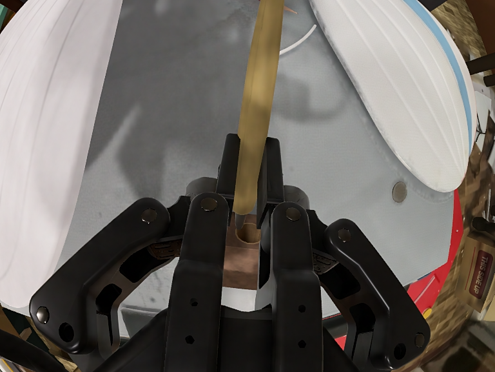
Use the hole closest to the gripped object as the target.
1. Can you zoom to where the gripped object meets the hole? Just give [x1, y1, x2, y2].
[180, 150, 300, 270]
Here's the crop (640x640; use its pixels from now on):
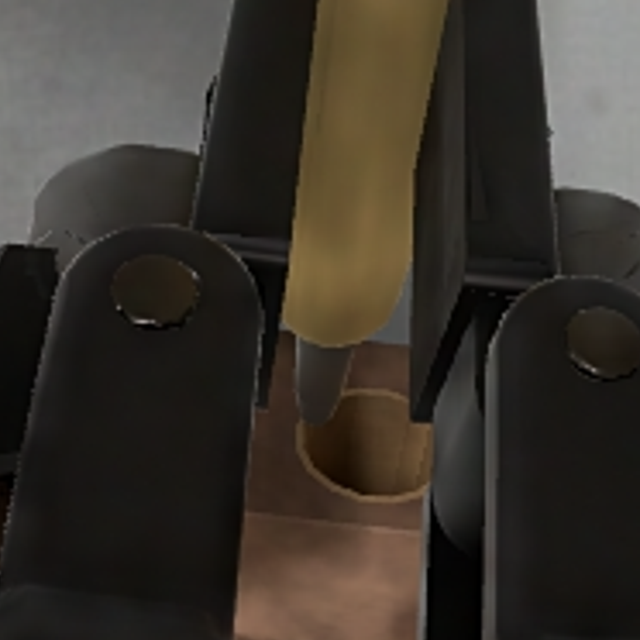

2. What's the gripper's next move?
Swing the gripped object's tail end 5° away from the camera, pivoting on its leading end. Move the gripped object 7.6 mm right and 1.8 mm toward the camera. Then guide it straight in.

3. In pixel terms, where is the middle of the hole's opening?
(374, 443)

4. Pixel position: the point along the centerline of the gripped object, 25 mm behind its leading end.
(337, 261)

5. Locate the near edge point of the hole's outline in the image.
(367, 496)

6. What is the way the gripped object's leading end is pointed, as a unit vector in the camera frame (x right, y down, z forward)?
[-0.12, 0.78, 0.62]

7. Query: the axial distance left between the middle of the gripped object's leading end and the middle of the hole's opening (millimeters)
1.2
